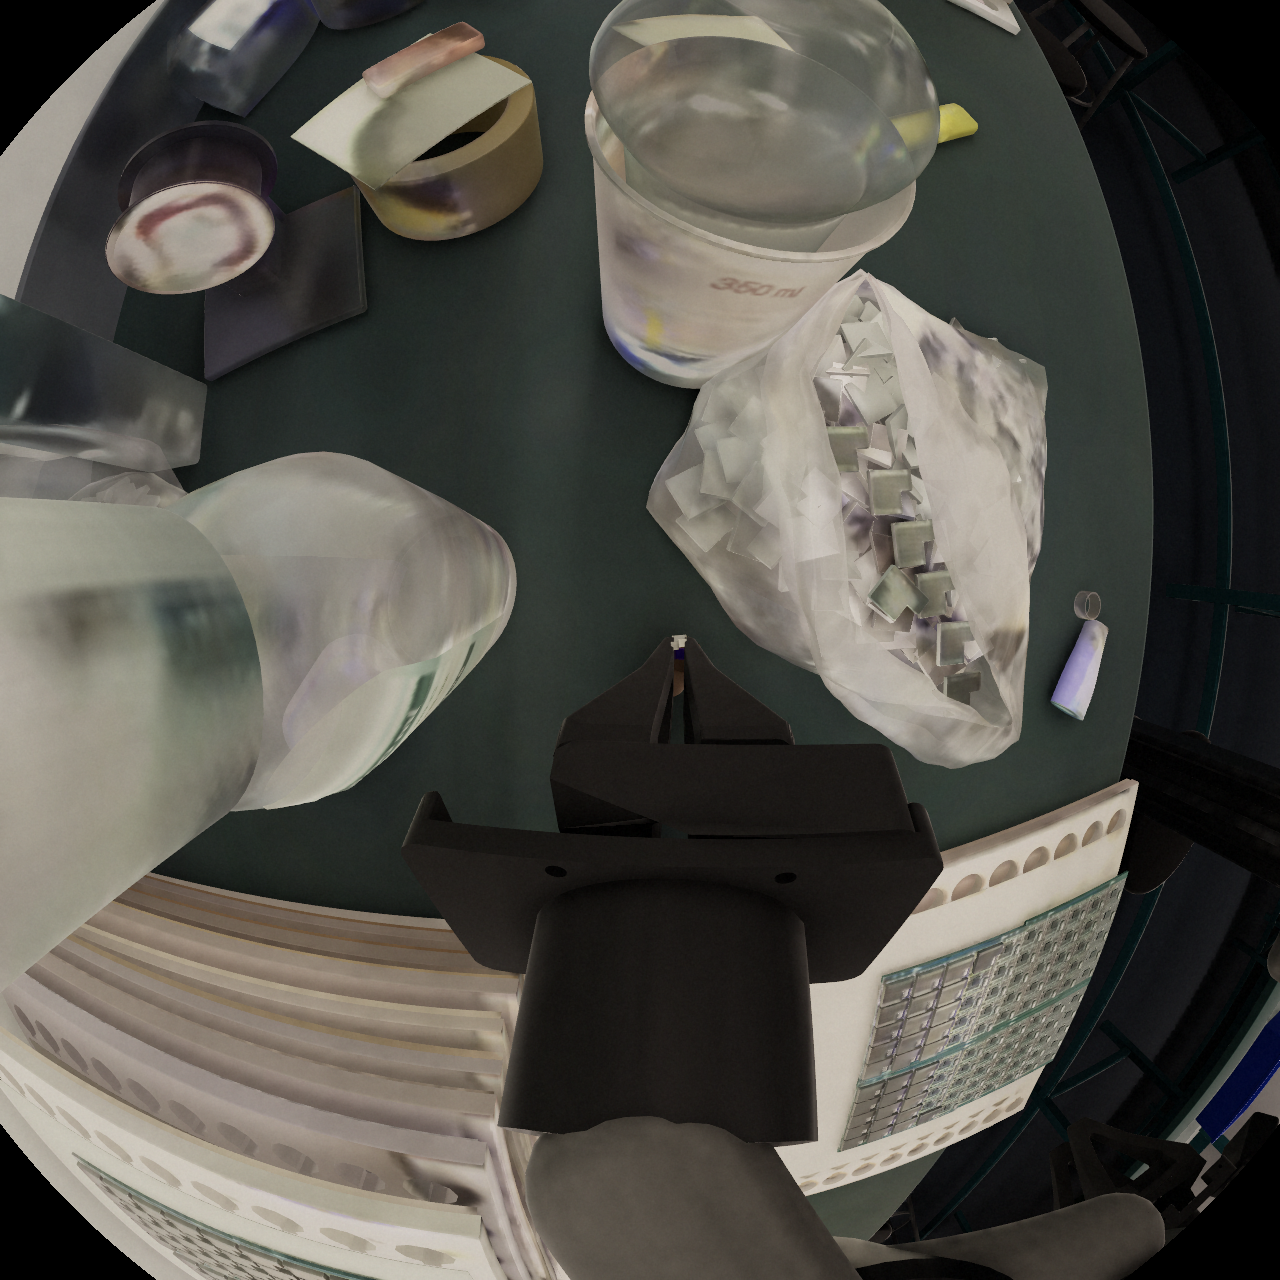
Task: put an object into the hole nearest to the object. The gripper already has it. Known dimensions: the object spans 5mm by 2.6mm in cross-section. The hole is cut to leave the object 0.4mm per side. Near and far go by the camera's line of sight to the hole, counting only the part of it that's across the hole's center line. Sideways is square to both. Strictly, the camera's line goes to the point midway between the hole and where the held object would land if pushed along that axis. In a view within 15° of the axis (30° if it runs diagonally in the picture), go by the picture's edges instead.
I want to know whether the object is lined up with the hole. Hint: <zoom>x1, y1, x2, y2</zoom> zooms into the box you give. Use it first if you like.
<zoom>620, 580, 730, 690</zoom>
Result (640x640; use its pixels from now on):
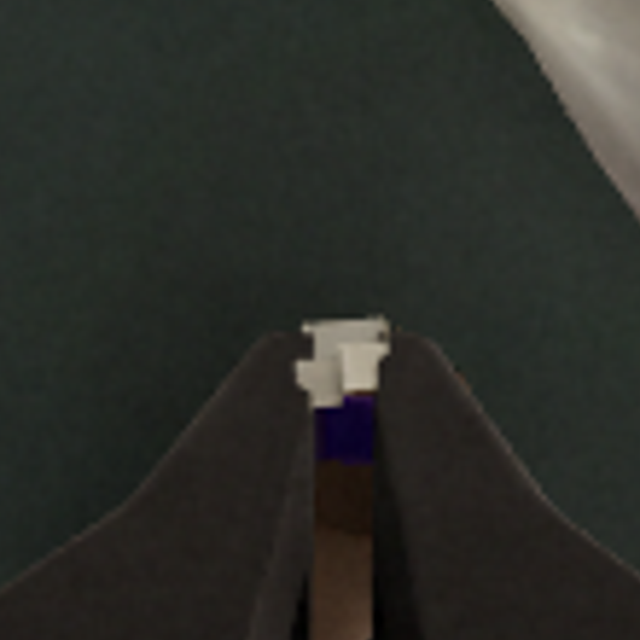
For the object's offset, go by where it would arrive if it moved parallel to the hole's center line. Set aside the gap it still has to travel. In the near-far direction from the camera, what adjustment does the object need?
Move it nearer the camera.
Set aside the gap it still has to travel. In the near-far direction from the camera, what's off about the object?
It's too far from the camera.
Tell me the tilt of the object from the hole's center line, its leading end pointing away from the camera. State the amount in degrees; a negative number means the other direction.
28
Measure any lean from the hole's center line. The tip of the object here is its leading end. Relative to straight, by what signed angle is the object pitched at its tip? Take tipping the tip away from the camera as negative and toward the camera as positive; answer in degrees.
-28°
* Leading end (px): x=345, y=342
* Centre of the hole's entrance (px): x=372, y=430
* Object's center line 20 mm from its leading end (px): x=343, y=380
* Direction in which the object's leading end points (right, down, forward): [0.08, -0.10, 0.99]
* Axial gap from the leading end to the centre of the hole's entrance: 7 mm
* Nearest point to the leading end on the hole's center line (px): x=394, y=392
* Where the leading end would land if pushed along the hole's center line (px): x=326, y=382
